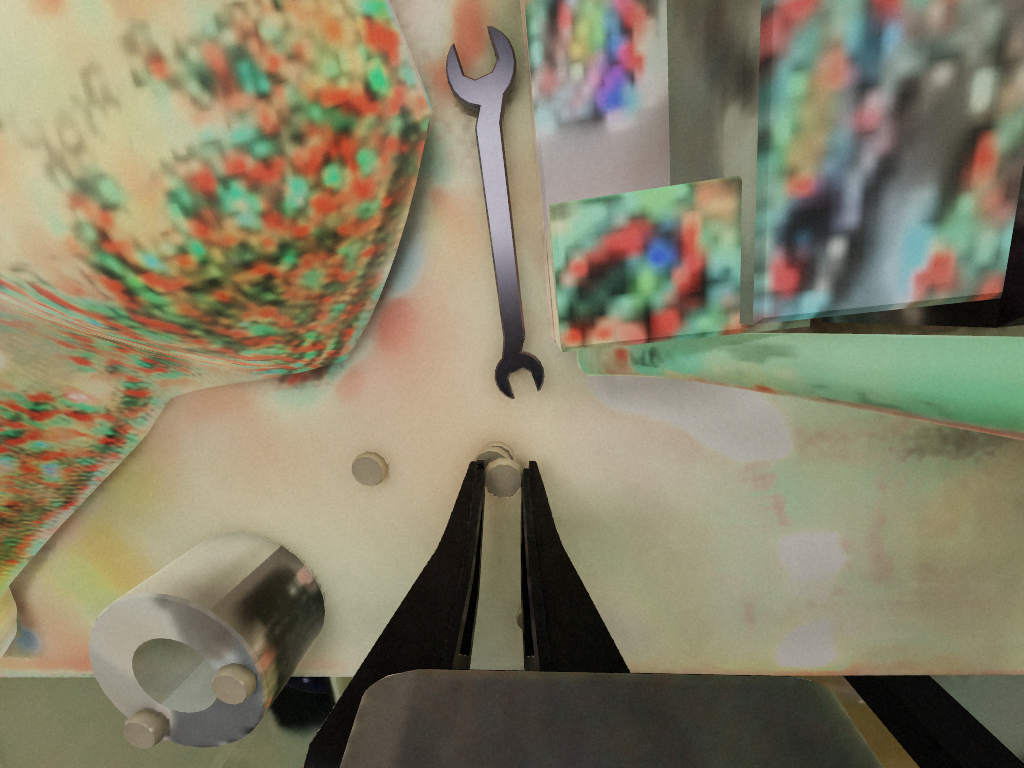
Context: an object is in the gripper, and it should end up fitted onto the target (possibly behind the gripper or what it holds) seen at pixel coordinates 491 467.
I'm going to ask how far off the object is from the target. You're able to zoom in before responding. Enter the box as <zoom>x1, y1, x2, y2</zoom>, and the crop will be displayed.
<zoom>450, 410, 580, 540</zoom>
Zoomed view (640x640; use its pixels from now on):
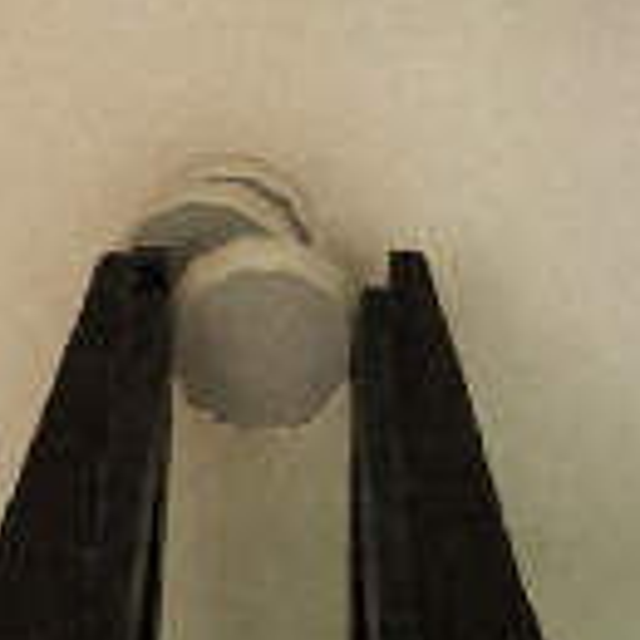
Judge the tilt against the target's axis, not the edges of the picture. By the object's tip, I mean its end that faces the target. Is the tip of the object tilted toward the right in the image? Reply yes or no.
no
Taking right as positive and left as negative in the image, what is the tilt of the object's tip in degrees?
-5°
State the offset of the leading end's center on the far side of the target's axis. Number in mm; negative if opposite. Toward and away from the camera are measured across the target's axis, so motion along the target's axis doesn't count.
0.4
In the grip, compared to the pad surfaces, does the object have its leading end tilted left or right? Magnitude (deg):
0°
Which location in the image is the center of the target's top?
(204, 283)
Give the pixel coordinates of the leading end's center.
(263, 323)
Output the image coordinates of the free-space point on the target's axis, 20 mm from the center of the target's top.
(163, 408)
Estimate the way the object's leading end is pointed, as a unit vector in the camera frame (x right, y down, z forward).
[-0.01, -0.22, 0.98]
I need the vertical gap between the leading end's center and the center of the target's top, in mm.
3.0 mm
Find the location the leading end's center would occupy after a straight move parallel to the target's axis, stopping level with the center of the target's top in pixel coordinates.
(267, 305)
